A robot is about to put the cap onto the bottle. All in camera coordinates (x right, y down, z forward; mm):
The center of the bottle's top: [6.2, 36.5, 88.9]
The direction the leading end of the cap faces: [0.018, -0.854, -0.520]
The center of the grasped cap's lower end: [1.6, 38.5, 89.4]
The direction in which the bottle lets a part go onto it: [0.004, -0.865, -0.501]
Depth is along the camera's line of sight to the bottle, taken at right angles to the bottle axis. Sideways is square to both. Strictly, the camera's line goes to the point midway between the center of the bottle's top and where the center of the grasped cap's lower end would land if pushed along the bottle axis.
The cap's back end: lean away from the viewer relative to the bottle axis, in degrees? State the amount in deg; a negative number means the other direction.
1.2

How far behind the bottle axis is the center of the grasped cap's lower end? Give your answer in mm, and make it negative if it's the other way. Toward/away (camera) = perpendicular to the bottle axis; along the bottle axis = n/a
-0.9

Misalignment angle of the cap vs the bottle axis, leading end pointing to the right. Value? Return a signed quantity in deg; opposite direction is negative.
0.9

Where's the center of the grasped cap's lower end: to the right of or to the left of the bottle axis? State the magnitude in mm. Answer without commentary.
4.5 mm left
